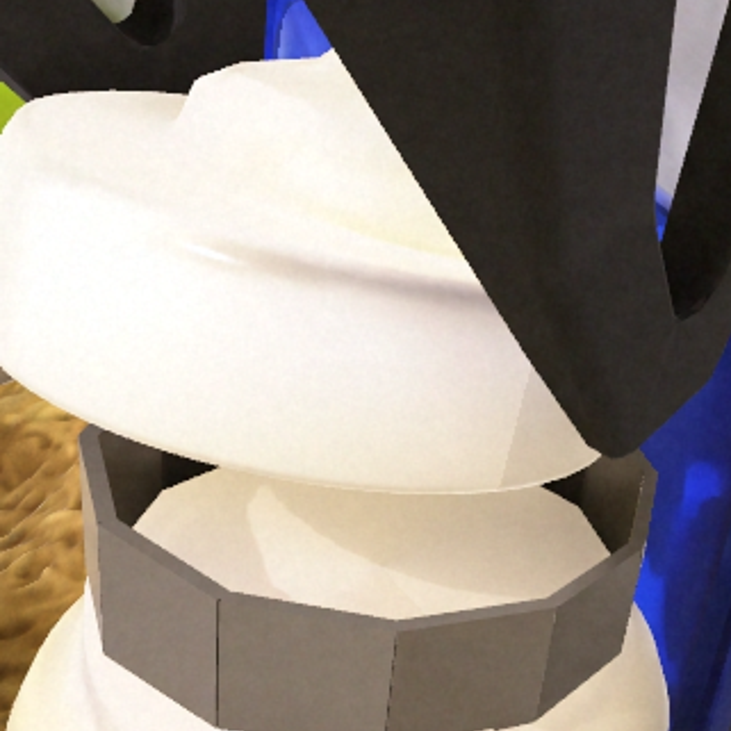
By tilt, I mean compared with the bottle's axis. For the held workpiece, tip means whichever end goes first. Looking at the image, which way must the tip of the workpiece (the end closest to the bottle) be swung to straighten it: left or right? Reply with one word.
right
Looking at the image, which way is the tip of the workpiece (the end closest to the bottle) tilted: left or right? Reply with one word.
left
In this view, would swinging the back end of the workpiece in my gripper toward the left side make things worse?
No
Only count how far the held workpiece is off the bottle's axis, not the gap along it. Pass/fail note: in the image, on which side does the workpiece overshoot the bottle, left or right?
Left
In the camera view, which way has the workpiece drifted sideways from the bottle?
To the left
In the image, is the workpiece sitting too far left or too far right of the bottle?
Left
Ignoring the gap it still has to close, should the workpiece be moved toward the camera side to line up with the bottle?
Yes
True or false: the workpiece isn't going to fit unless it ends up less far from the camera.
True
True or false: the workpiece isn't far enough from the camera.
False
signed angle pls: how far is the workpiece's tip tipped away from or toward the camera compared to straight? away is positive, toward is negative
-8°
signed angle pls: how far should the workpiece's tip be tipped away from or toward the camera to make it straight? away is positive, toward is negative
+8°
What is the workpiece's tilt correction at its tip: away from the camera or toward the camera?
The tip needs 8° away from the camera.
